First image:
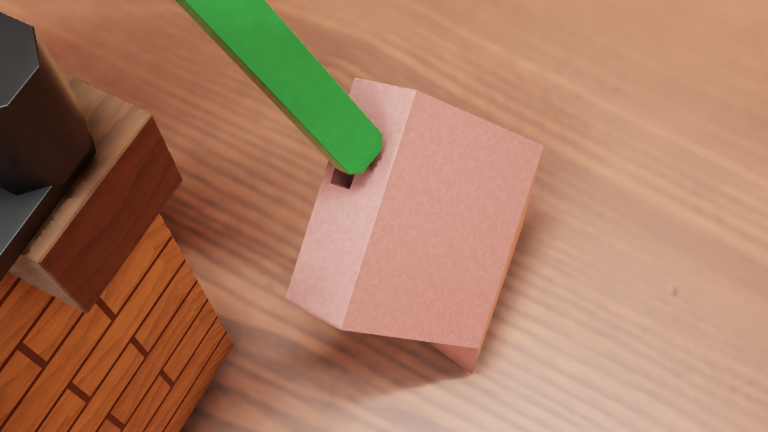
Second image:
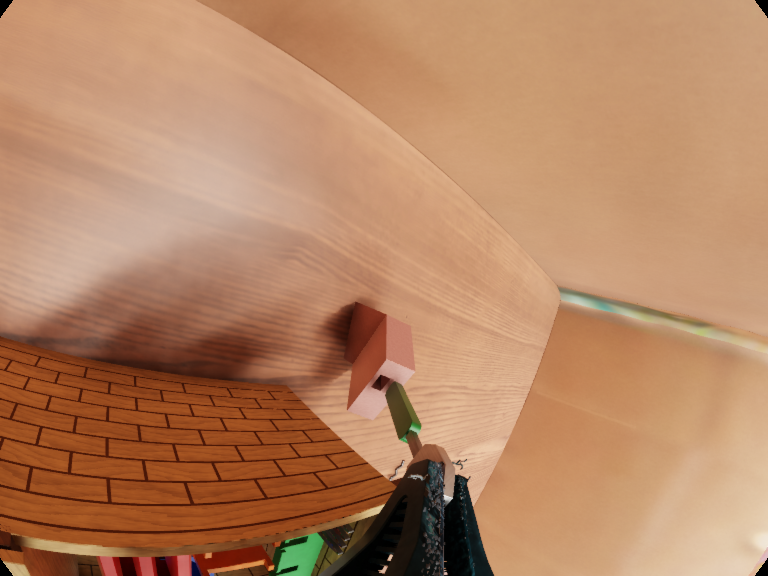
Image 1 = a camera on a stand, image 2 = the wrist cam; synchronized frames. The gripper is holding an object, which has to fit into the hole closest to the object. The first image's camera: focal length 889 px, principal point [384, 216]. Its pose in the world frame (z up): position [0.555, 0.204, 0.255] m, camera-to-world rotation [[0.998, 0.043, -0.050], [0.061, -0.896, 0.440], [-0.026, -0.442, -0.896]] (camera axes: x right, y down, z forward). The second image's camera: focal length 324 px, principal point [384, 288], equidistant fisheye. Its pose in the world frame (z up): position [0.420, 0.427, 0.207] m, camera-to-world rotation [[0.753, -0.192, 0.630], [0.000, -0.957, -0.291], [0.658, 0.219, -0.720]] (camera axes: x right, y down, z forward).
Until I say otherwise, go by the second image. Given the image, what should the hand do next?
Tilt the object's back end 7.1° left and 23.8° away from the camera, pivoting on its leading end. Turn it 4.8° counterclockwise, as seen from its back end. Move the object 8.1 mm left and 3.0 mm towards the camera. Then guide it straight in.

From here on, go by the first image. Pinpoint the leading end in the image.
[365, 158]

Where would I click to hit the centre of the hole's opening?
[348, 159]

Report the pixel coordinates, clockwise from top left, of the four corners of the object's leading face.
[372, 139], [386, 144], [359, 178], [345, 172]

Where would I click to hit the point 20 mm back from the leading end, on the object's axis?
[313, 100]

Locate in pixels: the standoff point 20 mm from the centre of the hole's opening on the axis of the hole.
[283, 138]

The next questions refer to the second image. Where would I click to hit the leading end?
[393, 388]

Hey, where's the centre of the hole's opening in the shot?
[380, 382]

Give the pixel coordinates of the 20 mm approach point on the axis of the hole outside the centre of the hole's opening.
[380, 405]

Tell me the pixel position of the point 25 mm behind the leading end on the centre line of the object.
[399, 404]

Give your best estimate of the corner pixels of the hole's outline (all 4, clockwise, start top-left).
[380, 374], [390, 378], [380, 391], [370, 387]

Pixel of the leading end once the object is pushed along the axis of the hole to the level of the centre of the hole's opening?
[393, 386]

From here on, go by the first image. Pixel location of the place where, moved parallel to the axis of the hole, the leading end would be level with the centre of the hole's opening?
[373, 161]
